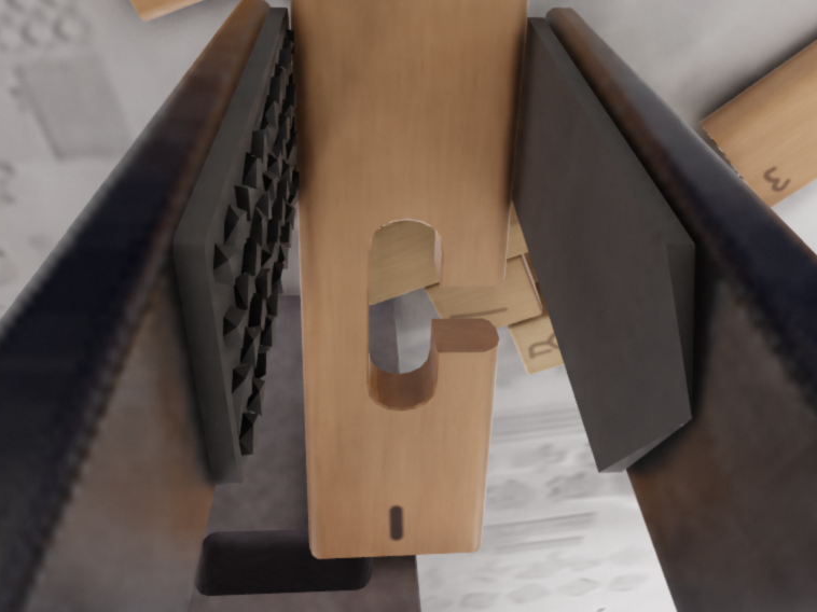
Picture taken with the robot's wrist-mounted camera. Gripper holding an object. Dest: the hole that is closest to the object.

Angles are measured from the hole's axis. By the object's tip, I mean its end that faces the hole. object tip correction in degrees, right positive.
-6

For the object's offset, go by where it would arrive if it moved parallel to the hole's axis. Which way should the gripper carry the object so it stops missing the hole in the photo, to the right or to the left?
It should carry it to the left.

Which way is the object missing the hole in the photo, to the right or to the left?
It's missing it to the right.

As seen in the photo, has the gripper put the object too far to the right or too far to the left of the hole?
It has put it too far to the right.

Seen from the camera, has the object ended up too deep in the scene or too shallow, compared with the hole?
Too deep

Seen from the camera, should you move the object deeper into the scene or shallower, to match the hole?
Shallower

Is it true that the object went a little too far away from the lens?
Yes

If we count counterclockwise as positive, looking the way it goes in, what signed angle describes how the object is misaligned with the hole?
-2°

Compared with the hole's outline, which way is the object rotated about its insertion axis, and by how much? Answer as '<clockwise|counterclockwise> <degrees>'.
clockwise 2

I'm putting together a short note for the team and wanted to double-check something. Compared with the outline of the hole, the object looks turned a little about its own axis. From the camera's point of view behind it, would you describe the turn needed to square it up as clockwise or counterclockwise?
Counterclockwise

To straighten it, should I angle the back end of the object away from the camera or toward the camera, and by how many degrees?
Toward the camera, 15 degrees
